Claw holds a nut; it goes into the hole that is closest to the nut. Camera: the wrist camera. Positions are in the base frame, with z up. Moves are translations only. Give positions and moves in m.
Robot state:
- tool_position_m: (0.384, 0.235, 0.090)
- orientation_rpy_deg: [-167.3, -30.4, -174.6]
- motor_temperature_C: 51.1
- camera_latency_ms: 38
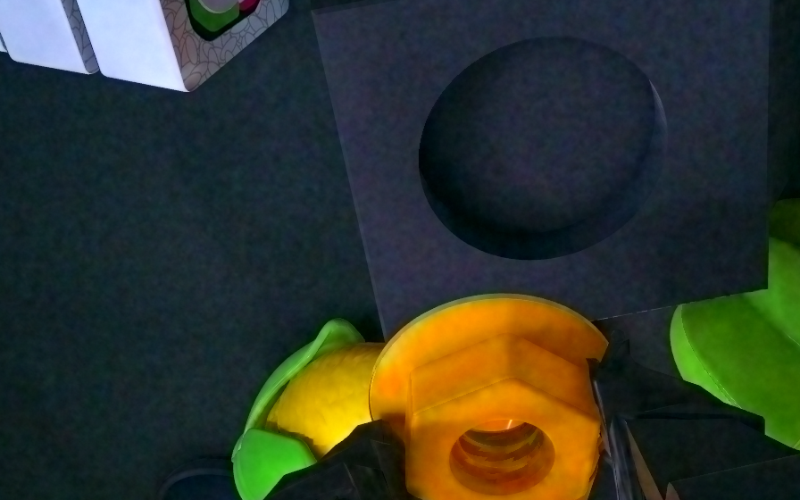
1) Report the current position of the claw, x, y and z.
(0.384, 0.235, 0.090)
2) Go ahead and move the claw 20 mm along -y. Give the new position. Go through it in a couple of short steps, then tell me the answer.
Now at (0.384, 0.235, 0.090)
Move by (0.000, -0.020, 0.000)
x: 0.384 + 0.000 = 0.384
y: 0.235 - 0.020 = 0.215
z: 0.090 + 0.000 = 0.090
=> (0.384, 0.215, 0.090)
